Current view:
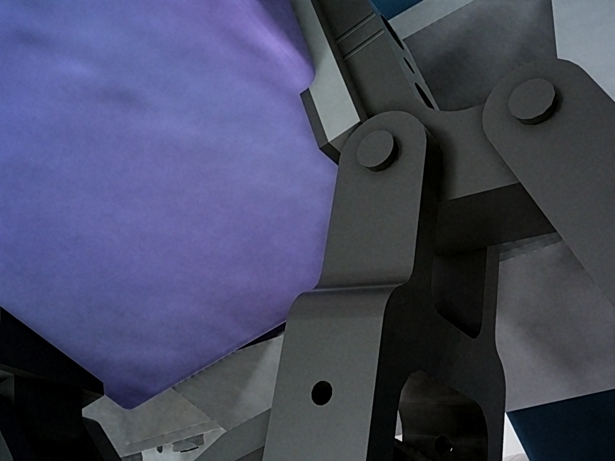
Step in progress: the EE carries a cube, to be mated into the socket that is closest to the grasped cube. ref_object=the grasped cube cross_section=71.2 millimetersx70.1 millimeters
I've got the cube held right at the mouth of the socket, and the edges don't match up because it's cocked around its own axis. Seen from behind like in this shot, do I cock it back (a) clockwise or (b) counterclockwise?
a

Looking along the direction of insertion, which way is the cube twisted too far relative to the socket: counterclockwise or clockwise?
counterclockwise

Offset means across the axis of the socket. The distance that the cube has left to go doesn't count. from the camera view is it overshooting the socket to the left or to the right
to the left

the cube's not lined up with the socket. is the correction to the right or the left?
to the right

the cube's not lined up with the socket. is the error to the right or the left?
to the left
